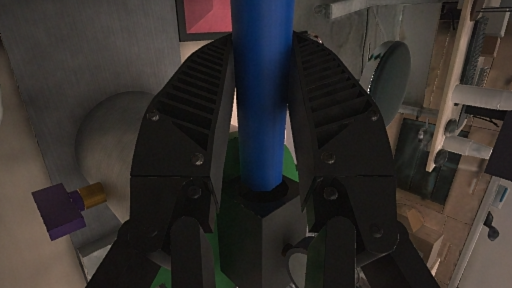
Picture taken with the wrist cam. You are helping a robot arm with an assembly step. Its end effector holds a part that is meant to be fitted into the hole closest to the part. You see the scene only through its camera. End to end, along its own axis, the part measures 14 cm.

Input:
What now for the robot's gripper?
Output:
Tilt the part's rear end 15 deg away from the viewer, pivoting on its leading end. Move the part 2.6 mm toward the viewer. Then push it straight in.
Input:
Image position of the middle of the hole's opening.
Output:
[262, 187]
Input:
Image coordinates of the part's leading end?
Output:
[261, 177]
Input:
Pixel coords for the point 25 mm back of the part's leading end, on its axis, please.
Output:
[261, 142]
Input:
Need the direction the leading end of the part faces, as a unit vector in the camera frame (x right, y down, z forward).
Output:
[0.01, 0.77, 0.63]
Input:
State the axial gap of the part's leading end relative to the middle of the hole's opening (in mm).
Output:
5.0
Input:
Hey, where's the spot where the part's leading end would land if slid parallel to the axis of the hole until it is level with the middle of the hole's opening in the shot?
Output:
[261, 184]
